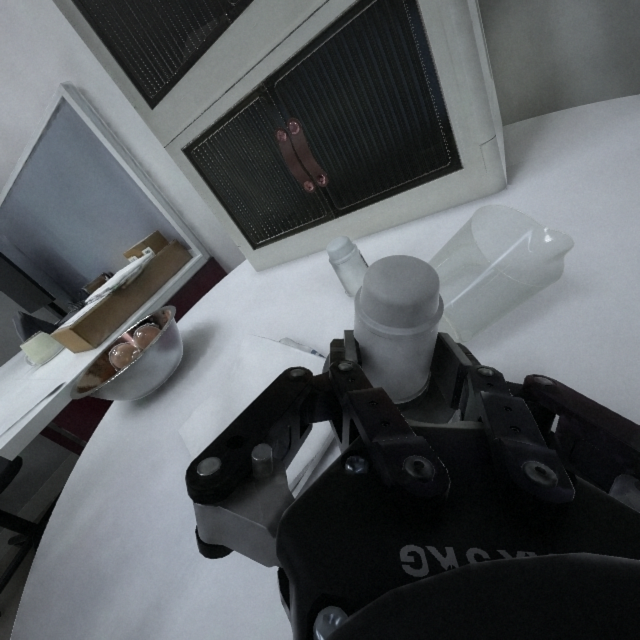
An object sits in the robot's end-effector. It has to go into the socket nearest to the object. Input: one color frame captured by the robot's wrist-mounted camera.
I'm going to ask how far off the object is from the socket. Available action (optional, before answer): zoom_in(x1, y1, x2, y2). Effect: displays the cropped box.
zoom_in(290, 250, 500, 460)
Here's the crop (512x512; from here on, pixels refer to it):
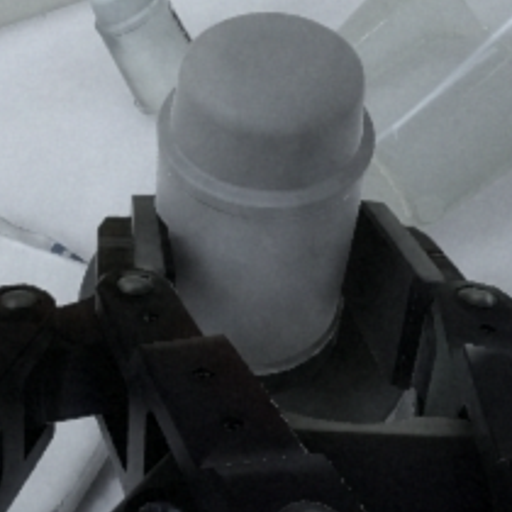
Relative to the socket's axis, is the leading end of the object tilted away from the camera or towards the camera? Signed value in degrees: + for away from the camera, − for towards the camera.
-1.5
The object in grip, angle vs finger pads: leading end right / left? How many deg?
4.6° right
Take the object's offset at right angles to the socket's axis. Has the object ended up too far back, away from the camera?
Yes
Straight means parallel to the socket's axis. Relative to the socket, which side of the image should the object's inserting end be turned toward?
Right
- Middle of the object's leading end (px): [241, 289]
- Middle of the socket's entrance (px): [239, 306]
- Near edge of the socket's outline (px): [236, 397]
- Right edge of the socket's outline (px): [339, 313]
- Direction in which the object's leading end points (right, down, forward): [0.08, 0.66, 0.75]
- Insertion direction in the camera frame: [0.15, 0.64, 0.75]
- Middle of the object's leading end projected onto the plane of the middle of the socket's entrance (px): [241, 303]
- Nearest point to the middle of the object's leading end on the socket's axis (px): [239, 293]
